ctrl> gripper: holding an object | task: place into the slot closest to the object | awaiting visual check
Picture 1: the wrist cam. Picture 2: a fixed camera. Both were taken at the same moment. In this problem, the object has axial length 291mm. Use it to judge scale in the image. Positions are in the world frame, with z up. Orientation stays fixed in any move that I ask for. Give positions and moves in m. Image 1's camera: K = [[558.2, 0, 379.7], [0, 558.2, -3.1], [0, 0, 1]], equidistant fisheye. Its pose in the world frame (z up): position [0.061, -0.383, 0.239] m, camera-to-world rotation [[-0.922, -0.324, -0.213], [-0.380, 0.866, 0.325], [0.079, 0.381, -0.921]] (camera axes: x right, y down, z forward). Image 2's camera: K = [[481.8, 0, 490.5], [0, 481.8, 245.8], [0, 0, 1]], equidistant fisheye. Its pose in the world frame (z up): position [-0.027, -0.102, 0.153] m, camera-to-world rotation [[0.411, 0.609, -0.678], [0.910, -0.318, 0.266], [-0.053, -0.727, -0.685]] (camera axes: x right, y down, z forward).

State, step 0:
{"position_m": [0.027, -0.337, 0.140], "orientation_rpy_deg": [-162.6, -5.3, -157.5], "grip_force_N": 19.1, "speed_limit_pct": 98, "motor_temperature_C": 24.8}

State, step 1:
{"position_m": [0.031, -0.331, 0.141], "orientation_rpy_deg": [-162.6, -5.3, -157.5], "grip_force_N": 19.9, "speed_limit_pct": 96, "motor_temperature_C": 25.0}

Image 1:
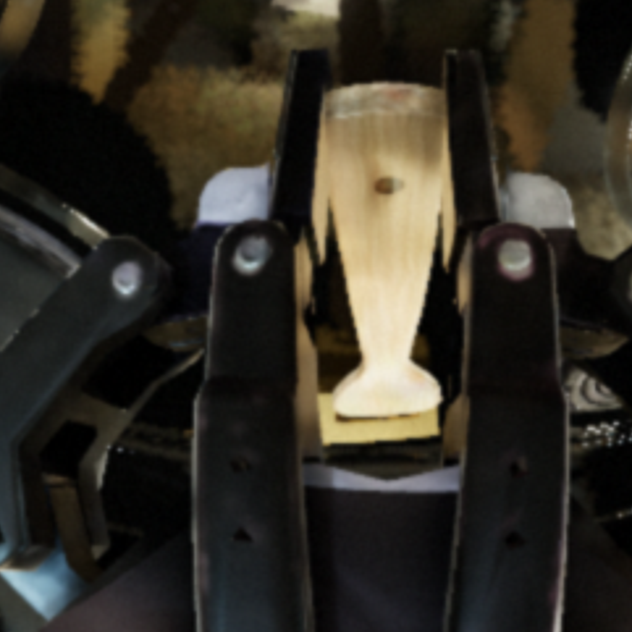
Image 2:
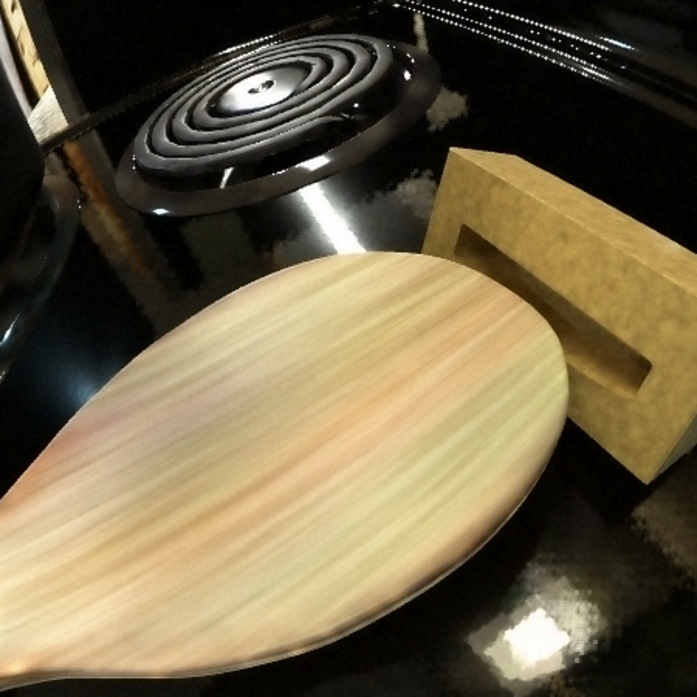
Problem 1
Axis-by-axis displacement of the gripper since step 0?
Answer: [0.004, 0.006, 0.001]
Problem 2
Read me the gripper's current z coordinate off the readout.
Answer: 0.141
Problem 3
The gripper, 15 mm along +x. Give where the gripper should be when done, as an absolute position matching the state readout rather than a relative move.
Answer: [0.046, -0.331, 0.141]
